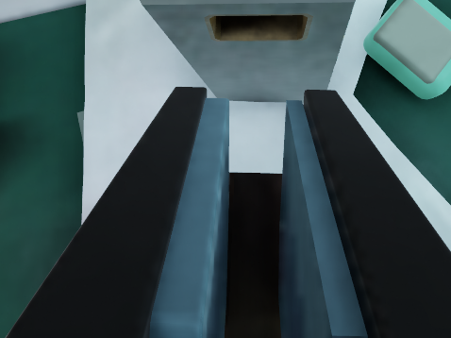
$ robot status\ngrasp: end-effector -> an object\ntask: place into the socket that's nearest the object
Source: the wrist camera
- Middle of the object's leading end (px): (255, 173)
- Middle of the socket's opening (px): (258, 28)
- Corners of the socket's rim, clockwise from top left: (203, 16), (308, 15), (306, 39), (216, 40)
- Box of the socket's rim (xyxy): [203, 15, 308, 40]
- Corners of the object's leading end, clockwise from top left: (223, 173), (228, 172), (288, 173), (279, 174)
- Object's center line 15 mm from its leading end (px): (253, 278)
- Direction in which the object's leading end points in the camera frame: [0.02, -0.99, 0.16]
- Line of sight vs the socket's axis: 70.9°
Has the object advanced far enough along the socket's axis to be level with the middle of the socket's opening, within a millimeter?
No
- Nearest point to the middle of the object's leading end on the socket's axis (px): (255, 172)
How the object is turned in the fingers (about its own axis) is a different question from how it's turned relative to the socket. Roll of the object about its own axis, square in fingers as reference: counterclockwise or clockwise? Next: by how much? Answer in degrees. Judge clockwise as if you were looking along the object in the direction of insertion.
11.7° clockwise
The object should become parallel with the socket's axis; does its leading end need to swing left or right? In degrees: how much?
0.3° right
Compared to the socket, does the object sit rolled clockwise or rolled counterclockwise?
Clockwise
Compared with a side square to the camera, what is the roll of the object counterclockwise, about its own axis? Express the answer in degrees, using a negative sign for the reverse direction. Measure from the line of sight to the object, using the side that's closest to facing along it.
-12.9
